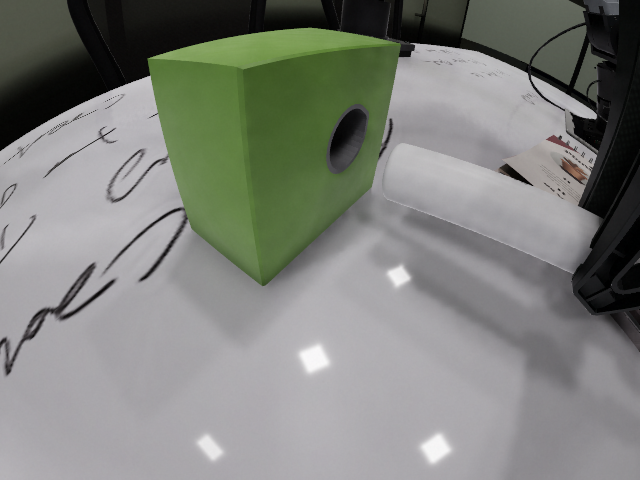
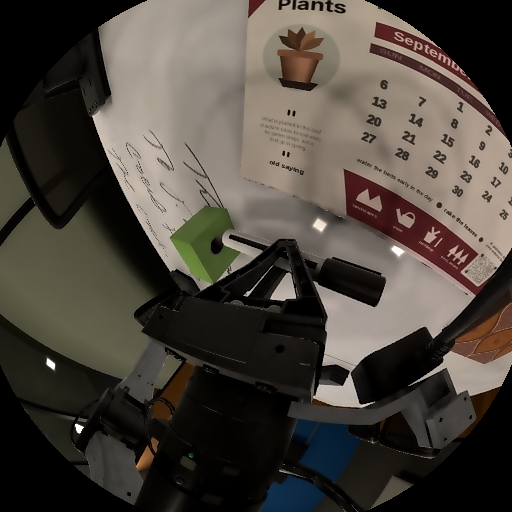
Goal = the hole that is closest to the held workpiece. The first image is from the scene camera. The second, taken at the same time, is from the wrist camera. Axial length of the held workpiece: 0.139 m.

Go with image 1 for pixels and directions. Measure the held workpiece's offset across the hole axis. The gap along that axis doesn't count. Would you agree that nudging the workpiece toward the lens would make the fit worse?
No
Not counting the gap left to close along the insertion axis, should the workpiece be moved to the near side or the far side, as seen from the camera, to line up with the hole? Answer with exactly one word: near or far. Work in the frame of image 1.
near
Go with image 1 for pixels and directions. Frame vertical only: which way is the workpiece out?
Toward the bottom
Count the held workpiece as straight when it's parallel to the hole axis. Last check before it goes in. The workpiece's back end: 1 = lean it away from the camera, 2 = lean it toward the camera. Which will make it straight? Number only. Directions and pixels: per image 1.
1
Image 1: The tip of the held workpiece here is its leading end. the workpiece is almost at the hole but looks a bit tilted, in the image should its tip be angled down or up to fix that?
its tip should be angled up.
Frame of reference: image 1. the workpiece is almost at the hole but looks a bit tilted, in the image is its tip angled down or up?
its tip is angled down.
